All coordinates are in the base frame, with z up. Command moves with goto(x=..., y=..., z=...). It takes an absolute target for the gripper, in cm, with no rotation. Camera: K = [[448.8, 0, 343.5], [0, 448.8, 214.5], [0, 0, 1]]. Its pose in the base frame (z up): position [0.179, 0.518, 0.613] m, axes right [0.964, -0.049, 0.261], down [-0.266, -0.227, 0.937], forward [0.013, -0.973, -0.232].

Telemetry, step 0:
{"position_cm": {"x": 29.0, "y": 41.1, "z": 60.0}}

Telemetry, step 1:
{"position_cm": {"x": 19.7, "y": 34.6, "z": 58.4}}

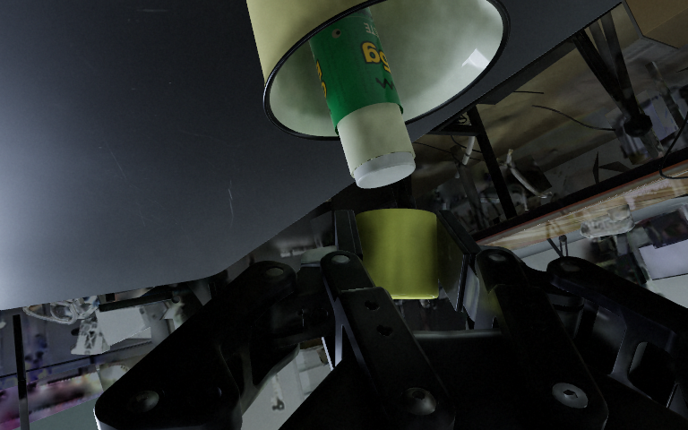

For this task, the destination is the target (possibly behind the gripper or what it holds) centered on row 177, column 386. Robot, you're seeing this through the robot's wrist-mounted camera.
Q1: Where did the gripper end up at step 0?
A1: {"x": 29.0, "y": 41.1, "z": 60.0}
